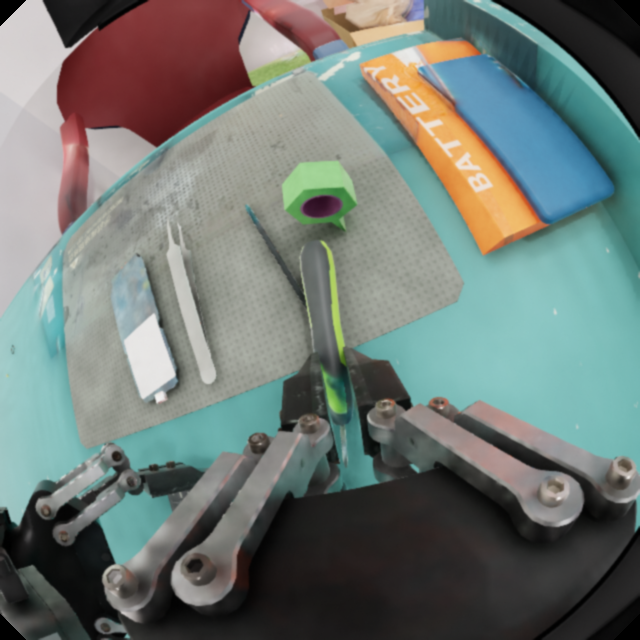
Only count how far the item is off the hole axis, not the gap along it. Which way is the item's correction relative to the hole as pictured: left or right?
Right

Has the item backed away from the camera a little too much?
Yes

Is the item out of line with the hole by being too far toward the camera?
No

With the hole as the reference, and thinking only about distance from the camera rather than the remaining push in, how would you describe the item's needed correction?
Closer to the camera
